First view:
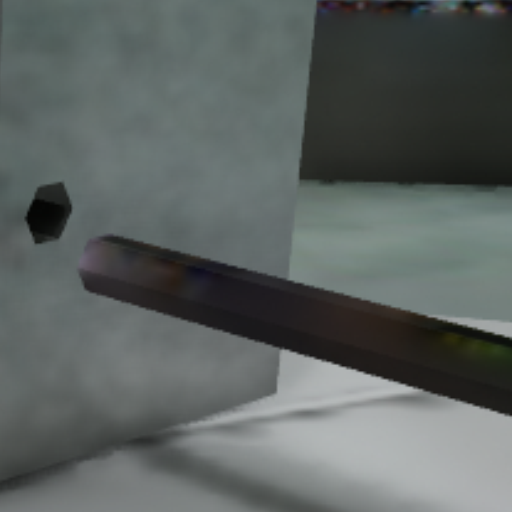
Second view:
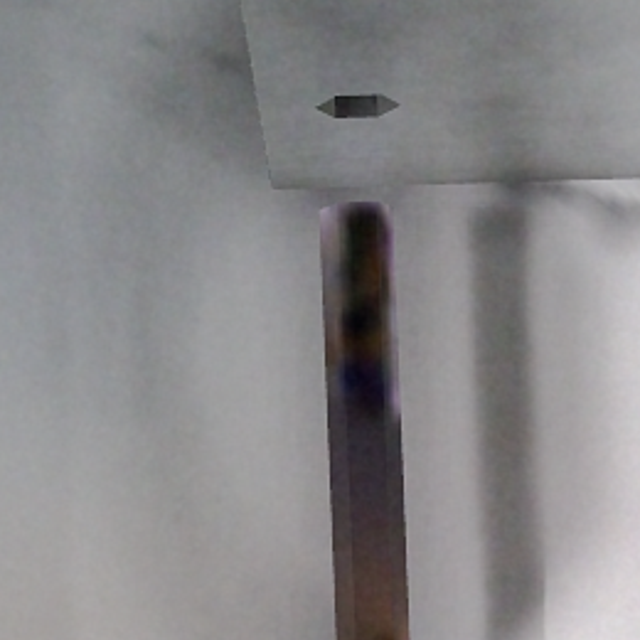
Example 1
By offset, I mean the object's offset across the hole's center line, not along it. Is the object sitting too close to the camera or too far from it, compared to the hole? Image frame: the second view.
Too far
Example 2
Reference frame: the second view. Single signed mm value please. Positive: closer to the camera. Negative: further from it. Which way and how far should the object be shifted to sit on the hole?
3.2
